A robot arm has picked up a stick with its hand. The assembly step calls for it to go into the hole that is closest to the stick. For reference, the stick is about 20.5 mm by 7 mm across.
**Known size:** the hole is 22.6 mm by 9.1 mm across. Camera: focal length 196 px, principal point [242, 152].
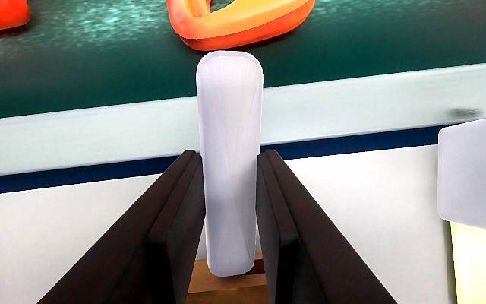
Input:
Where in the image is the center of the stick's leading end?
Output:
[231, 270]

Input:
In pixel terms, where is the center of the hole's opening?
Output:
[264, 265]

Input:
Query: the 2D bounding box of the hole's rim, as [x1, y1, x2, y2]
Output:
[239, 256, 289, 275]

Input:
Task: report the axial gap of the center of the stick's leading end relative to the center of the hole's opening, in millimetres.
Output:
1.1 mm

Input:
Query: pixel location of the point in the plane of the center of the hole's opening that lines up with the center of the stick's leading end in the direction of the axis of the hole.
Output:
[231, 273]

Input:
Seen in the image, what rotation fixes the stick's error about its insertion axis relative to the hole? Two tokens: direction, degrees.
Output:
clockwise 8

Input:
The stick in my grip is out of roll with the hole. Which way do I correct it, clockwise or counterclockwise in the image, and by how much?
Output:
Clockwise, by 8°.

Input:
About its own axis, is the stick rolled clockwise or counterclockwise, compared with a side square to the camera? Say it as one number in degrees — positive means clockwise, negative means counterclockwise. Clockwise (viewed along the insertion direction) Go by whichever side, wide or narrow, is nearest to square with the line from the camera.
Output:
-5

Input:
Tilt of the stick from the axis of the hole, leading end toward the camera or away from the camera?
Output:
away

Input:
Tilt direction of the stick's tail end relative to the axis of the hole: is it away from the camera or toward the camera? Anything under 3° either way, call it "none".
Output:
toward

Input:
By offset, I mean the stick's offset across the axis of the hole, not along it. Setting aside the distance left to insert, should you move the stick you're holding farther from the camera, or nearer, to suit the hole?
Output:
Farther

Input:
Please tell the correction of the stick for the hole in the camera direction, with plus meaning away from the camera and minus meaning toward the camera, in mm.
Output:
+1.6 mm

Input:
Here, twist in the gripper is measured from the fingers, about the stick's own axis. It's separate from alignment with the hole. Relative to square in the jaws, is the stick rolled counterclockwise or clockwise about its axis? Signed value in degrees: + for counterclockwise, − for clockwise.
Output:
7

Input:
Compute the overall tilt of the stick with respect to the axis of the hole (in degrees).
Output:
13°
